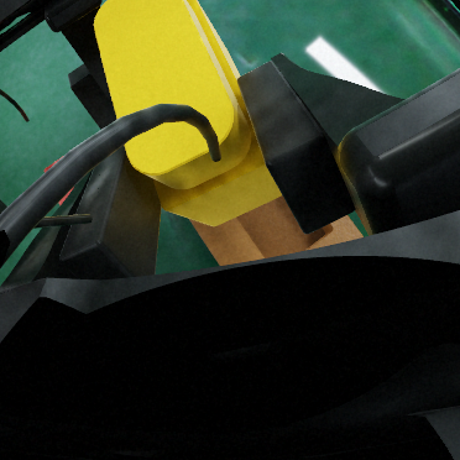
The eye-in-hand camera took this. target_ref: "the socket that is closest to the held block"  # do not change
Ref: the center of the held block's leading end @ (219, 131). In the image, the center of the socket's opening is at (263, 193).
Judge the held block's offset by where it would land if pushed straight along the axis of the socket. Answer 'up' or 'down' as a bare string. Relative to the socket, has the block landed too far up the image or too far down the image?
up
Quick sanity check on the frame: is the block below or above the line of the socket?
Above
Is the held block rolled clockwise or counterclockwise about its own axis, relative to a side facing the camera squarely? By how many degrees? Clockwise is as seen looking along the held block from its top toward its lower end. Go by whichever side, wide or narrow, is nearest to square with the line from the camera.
18 deg clockwise
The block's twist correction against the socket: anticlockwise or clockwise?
The twist correction is anticlockwise.
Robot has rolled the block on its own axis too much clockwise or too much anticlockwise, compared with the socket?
clockwise
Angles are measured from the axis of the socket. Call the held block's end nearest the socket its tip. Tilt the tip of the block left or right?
Left
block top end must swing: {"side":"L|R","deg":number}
{"side":"R","deg":13}
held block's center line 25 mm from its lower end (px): (194, 104)
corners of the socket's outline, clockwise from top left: (194, 157), (251, 119), (334, 229), (275, 273)
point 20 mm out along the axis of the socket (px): (264, 183)
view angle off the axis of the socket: 11 deg
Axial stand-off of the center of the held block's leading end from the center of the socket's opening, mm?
Hard to tell from nearly end-on: probably 28 to 47 mm. A side view would settle it.
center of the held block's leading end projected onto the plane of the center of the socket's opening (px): (227, 160)
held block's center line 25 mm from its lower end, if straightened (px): (213, 103)
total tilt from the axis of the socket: 13 deg
